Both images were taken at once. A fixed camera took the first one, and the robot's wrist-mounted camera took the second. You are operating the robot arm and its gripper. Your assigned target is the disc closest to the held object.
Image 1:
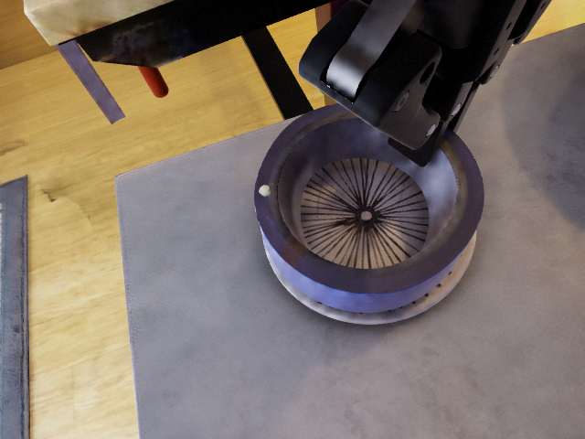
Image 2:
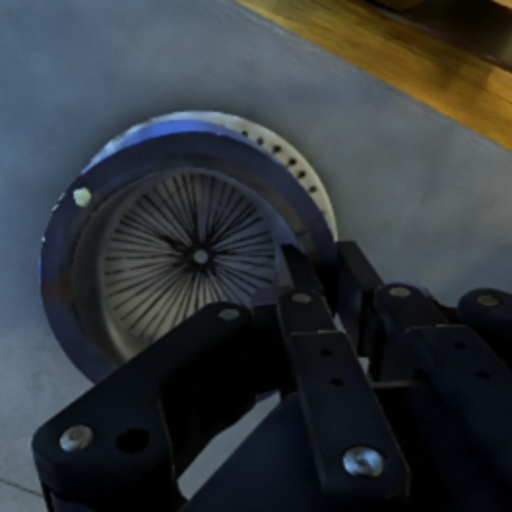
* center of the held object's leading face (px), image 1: [360, 210]
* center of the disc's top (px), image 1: [365, 216]
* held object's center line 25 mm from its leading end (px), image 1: [360, 182]
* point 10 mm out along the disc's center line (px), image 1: [365, 205]
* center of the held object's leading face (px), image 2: [190, 260]
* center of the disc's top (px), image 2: [199, 256]
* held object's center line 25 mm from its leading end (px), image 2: [186, 286]
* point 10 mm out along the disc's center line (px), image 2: [198, 263]
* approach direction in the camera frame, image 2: [0.00, -0.30, 0.95]
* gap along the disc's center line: 8 mm
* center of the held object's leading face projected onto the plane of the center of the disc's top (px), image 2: [191, 254]
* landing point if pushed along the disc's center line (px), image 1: [360, 219]
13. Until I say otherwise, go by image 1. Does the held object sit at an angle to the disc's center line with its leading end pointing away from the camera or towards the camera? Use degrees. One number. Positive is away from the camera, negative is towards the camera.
+2
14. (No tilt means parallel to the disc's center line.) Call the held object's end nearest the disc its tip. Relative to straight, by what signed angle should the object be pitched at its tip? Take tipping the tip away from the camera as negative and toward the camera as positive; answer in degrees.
+2°
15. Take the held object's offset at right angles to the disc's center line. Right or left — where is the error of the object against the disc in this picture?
Left
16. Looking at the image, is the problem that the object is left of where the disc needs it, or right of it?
It's left of it.
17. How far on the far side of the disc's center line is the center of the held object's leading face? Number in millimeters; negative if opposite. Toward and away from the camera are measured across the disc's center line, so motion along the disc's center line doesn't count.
-2
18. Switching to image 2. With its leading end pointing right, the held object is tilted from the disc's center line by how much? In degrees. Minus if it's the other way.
+1
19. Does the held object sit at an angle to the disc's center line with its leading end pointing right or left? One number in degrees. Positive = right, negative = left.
+1
